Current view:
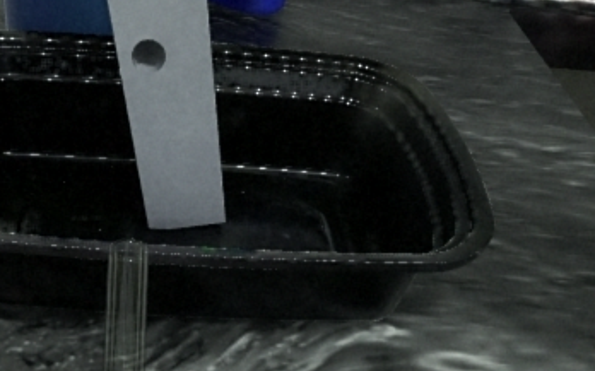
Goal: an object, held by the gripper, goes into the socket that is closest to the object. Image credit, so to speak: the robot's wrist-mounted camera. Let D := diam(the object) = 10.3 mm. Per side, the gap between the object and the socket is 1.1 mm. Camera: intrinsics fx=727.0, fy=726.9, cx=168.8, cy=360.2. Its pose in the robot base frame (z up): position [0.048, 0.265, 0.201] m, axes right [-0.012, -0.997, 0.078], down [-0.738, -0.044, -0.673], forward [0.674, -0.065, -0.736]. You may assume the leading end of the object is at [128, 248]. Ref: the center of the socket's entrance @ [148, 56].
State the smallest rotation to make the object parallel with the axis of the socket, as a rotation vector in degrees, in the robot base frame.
[0, 20, 1]
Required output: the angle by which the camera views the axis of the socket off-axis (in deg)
25
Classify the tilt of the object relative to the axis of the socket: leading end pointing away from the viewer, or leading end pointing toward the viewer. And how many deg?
20 deg toward
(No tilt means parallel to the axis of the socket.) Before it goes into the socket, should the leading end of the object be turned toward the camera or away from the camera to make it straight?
away
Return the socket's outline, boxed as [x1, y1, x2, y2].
[131, 39, 165, 73]
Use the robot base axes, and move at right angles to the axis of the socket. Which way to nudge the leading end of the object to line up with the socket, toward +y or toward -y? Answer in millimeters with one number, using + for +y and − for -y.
-6.6
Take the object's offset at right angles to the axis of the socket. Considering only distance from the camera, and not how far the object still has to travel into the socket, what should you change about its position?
Move it farther from the camera
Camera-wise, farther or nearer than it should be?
Nearer
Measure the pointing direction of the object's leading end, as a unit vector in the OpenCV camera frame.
[0.01, -0.92, 0.39]
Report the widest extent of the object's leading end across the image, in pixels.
40
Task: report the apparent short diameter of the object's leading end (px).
21
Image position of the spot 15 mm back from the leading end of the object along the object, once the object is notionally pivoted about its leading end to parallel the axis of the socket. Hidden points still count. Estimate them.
[128, 287]
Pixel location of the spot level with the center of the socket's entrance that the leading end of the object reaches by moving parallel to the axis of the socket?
[130, 49]
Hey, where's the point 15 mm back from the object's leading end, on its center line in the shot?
[126, 300]
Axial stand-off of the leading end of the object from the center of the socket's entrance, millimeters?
113.1 mm
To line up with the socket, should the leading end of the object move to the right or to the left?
right
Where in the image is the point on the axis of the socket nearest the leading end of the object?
[153, 255]
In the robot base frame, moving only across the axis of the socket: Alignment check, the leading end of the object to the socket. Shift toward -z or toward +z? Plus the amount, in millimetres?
2.1 mm -z
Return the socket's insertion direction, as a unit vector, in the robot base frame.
[1.00, 0.02, 0.00]
